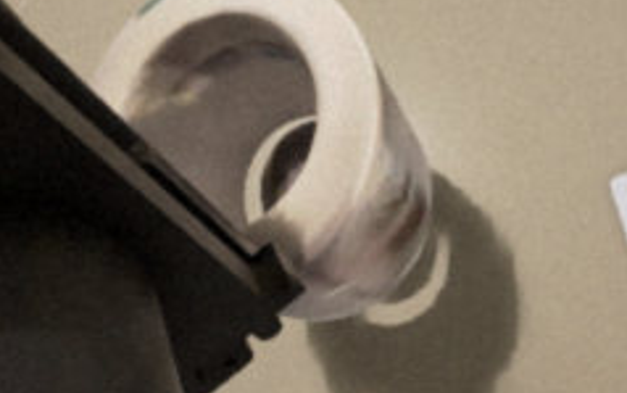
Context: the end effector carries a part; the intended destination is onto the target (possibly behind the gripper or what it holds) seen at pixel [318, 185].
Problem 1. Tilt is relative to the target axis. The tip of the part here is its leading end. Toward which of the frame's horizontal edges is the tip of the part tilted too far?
Toward the bottom edge

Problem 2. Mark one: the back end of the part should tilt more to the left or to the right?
right

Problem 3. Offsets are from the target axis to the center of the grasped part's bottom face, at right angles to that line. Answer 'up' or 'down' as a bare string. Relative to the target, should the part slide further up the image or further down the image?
up

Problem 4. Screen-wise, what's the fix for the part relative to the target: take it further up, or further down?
Take it further up on the screen.

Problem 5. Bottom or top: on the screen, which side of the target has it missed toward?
bottom
